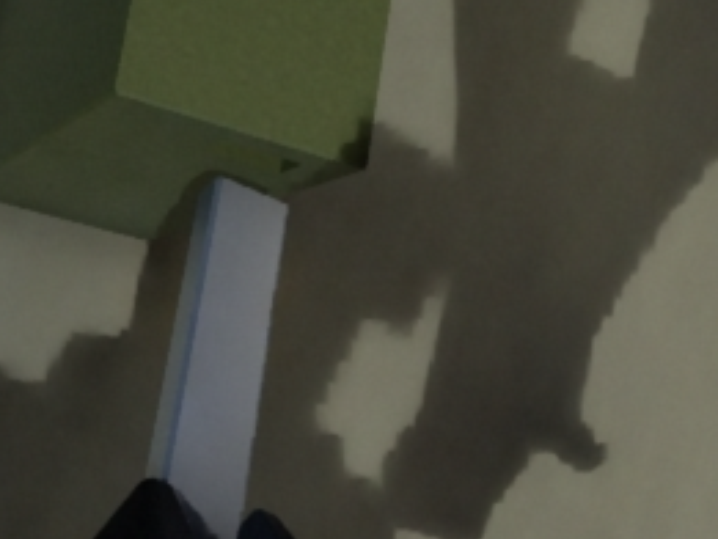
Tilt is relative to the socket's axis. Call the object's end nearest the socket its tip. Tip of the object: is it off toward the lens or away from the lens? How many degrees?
Away from the lens, 19°
